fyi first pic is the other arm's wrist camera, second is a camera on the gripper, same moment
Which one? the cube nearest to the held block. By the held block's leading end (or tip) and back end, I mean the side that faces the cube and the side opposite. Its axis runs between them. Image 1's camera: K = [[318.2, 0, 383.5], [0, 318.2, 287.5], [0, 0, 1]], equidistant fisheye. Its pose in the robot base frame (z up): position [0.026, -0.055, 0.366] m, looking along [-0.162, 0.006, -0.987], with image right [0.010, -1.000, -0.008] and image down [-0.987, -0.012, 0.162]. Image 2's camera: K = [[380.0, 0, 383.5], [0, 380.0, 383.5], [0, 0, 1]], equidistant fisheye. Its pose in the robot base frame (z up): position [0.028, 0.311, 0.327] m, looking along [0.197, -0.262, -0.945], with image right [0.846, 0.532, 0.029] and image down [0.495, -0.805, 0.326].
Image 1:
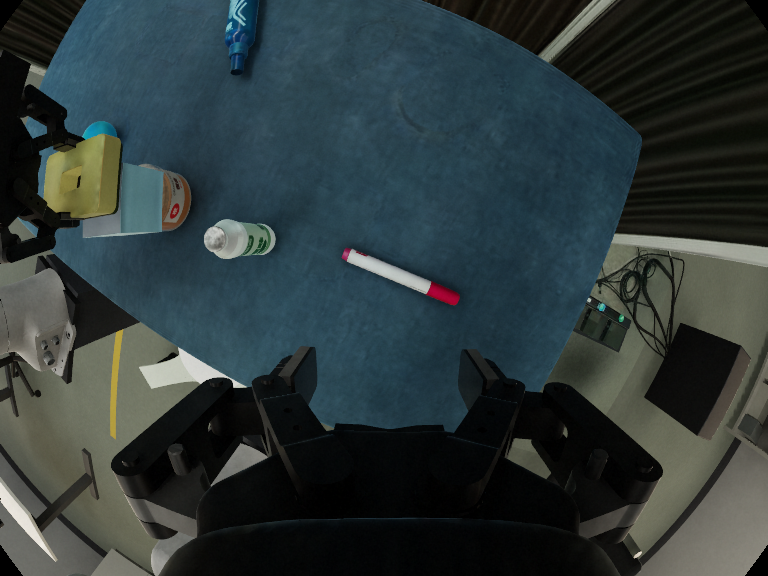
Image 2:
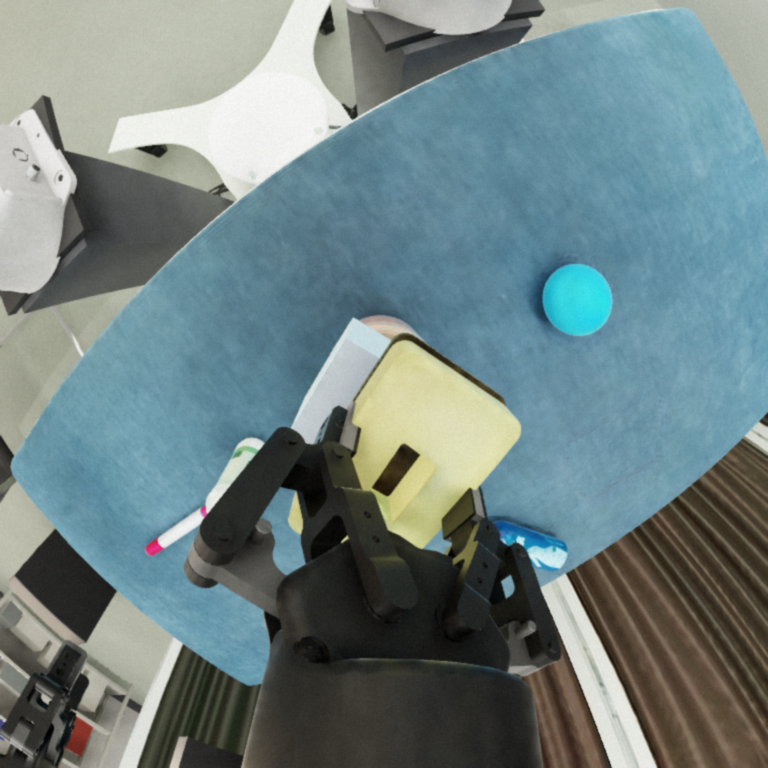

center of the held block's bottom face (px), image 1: (88, 184)
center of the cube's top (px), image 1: (100, 201)
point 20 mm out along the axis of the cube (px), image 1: (86, 200)
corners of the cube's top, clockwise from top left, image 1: (84, 173), (123, 161), (120, 233), (82, 238)
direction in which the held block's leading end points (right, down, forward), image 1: [0.01, -0.16, 0.99]
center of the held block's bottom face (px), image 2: (396, 448)
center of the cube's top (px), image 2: (368, 423)
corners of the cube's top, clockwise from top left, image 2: (345, 337), (455, 403), (387, 494), (284, 440)
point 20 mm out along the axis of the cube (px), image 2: (368, 439)
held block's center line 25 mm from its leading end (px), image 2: (399, 474)
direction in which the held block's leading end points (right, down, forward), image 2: [-0.03, -0.33, 0.94]
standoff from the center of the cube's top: 17.0 mm
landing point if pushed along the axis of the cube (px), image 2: (394, 433)
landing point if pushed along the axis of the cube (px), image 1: (100, 186)

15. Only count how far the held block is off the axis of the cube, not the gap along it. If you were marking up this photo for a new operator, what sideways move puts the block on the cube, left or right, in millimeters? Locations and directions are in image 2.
Left, 14.4 mm

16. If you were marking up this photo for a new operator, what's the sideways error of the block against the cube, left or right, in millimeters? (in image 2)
Right, 14.4 mm

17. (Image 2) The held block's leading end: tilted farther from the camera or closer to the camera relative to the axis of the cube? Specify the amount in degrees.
0 degrees

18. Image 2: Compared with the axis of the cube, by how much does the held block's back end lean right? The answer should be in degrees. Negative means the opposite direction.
0

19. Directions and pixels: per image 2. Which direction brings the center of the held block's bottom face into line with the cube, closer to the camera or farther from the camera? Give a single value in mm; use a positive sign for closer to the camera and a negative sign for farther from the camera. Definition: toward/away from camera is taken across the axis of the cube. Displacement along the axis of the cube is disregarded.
7.7

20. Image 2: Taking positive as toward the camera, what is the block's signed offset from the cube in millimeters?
-7.7 mm

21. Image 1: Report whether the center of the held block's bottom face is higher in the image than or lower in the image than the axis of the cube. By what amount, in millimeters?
higher, 15.5 mm

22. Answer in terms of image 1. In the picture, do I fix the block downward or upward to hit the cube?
Fix it downward in the picture.
